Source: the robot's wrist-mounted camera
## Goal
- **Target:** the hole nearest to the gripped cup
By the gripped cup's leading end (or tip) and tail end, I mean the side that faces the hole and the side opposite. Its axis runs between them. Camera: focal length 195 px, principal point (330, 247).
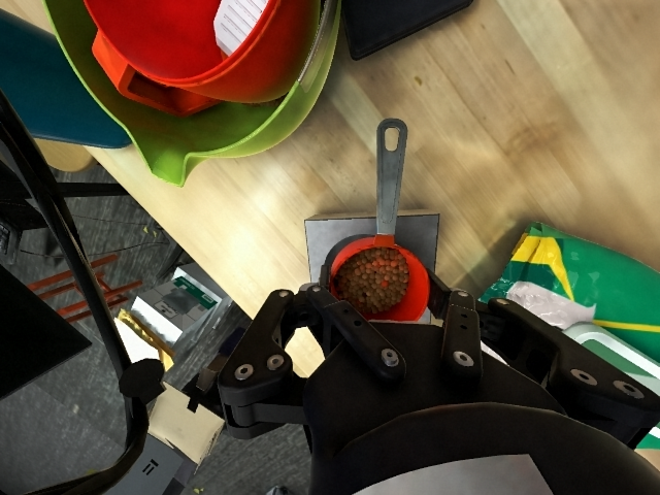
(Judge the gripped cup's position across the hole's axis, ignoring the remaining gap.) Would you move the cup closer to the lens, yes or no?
No
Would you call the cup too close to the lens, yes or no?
Yes
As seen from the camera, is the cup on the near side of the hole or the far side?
near
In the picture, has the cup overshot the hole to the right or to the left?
It has overshot to the right.
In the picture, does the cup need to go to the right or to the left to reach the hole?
It needs to go to the left.
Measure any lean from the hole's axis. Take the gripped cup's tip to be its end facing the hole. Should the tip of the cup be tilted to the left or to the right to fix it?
The tip should be tilted to the right.
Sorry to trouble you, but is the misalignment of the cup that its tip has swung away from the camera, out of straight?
Yes
